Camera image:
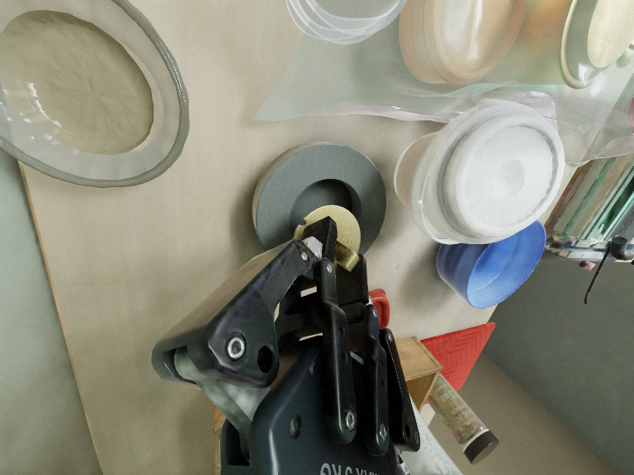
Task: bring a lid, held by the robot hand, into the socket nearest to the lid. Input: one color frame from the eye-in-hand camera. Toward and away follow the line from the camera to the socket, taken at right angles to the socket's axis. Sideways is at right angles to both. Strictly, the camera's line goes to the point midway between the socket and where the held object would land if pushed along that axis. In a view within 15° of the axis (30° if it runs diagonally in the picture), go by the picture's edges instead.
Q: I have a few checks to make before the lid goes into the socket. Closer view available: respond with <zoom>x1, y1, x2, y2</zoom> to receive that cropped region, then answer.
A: <zoom>230, 100, 430, 300</zoom>
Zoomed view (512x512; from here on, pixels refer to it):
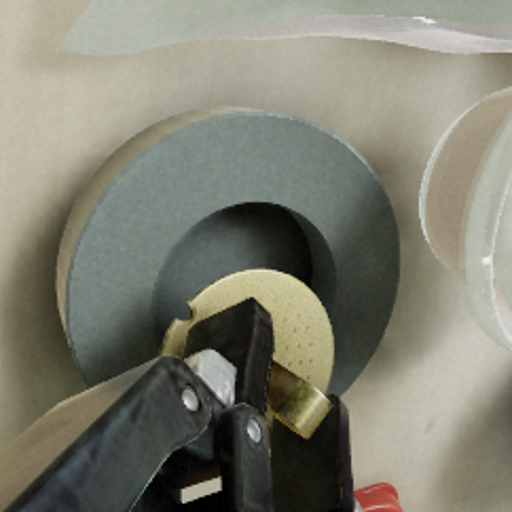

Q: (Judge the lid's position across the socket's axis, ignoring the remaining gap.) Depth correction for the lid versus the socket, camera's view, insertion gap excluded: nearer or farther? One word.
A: nearer

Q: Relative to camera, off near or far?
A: Far

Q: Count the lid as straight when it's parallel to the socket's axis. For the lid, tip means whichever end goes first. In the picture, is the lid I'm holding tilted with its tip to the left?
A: Yes

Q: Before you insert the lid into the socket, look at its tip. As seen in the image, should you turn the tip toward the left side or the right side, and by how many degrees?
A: The right side, 13 degrees
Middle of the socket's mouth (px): (248, 302)
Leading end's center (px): (247, 372)
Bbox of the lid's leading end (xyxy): [151, 268, 329, 469]
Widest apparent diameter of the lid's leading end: 208 px
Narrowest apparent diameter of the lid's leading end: 167 px
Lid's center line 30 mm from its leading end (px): (313, 406)
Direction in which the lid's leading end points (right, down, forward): [-0.49, -0.24, 0.84]
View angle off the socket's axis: 30 degrees
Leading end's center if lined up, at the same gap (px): (272, 324)
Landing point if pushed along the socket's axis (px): (225, 347)
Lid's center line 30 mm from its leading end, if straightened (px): (294, 426)
